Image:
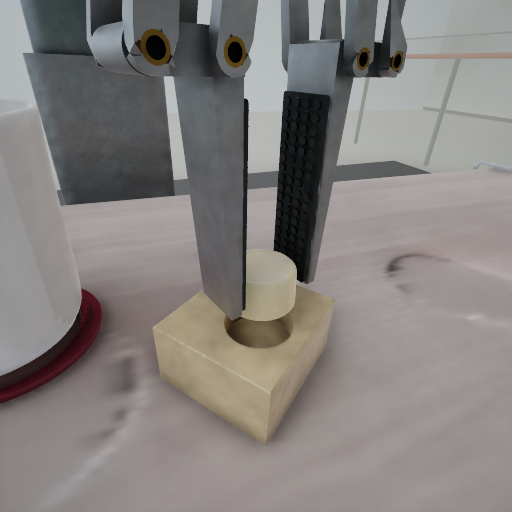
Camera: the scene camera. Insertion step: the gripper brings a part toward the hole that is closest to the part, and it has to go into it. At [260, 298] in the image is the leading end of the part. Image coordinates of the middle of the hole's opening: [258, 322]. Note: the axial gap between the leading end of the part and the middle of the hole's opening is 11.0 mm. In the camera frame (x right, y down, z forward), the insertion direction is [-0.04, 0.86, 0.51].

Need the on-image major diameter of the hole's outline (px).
70 px
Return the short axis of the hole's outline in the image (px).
48 px
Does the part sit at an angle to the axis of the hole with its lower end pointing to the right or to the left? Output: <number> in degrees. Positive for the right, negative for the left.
0
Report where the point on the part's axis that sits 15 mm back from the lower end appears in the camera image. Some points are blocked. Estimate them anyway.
[261, 269]
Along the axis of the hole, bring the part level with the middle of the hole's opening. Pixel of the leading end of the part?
[258, 317]
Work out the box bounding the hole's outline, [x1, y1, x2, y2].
[224, 300, 293, 348]
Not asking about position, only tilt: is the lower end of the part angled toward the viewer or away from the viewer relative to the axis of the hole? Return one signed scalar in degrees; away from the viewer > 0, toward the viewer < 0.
0
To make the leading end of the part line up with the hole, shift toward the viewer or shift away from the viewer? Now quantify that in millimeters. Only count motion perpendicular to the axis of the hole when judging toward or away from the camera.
toward, 3.0 mm
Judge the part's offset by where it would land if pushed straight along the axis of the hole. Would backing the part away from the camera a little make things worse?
Yes
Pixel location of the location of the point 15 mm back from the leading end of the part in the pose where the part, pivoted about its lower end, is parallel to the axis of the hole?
[261, 269]
